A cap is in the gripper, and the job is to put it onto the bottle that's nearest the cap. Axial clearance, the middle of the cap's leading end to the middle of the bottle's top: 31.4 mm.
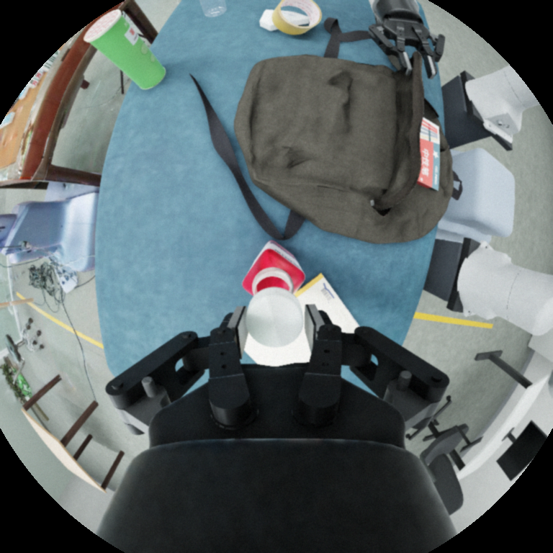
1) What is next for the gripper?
Shift the cap 1.9 mm left and 4.6 mm toward the camera. Then push it straight on.

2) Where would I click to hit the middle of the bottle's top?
(272, 294)

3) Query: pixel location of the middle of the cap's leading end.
(275, 312)

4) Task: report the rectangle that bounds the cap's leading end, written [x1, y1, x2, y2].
[248, 286, 301, 336]

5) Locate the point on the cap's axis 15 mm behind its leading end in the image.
(274, 321)

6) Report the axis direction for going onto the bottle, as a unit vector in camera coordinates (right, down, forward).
[-0.01, -0.23, 0.97]

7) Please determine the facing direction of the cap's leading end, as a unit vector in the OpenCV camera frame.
[0.00, -0.23, 0.97]

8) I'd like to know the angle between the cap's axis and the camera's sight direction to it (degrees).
23 degrees

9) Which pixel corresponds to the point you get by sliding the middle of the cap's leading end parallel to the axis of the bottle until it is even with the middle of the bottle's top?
(274, 299)

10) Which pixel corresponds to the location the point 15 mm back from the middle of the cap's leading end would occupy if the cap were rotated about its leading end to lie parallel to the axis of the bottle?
(275, 321)
